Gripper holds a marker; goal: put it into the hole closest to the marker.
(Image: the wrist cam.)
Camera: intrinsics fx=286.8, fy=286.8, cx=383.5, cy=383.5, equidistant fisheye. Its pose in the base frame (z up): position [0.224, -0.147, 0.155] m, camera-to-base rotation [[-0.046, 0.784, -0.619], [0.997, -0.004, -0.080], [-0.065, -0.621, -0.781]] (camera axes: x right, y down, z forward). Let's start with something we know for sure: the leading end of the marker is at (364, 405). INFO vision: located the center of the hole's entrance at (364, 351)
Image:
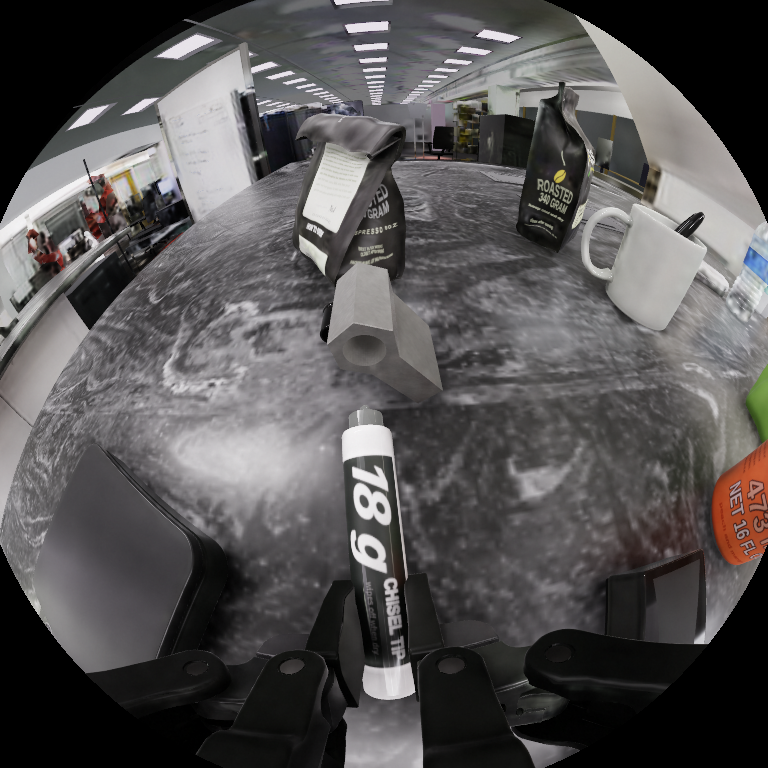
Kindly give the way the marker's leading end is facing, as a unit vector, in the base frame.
[-0.98, -0.13, 0.14]
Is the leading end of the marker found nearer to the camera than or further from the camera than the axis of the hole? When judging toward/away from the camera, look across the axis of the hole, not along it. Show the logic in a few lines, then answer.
Leading end at (364, 405), hole at (364, 351)
Gap along the axis ≈ 26.6 mm
Pushed straight in, it lands at (365, 354)
Its miss has a component of 3.0 px further from the camera
Scale that way ≈ 1.65 px/mm
Offset = 3.0 / 1.65 = 1.8 mm
=> Further
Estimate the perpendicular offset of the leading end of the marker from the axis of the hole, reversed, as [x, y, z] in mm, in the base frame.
[0.0, 0.0, 1.8]
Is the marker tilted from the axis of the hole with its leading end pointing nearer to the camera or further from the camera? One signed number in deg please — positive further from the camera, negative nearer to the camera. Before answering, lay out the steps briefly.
If it were straight, the marker would be seen about 56° from end-on
It's seen about 63° from end-on
Its tail end leans 63 - 56 = 7° further from the camera, so its leading end points nearer to the camera
=> -7
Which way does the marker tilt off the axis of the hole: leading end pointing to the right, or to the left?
Left
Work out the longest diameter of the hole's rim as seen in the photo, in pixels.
44
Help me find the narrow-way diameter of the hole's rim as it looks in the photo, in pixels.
31
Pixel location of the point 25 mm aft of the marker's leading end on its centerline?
(369, 471)
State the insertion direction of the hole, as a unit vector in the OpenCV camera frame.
[-0.04, -0.78, 0.62]
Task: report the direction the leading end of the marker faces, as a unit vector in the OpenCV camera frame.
[-0.10, -0.86, 0.51]
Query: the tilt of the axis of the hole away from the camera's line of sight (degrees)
45
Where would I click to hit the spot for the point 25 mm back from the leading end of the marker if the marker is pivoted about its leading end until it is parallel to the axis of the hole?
(364, 468)
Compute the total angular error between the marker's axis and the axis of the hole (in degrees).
9
